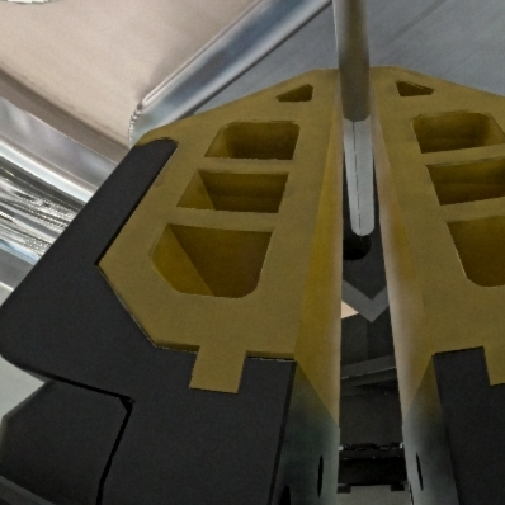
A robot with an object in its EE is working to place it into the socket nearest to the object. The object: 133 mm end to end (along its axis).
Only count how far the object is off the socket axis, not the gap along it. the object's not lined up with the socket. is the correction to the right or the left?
to the left
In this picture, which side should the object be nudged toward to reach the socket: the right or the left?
It should be nudged toward the left.
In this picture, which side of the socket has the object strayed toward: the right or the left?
It has strayed toward the right.
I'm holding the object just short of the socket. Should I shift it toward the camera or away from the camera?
I should shift it away from the camera.
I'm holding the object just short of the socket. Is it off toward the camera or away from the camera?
It's off toward the camera.
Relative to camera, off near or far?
Near
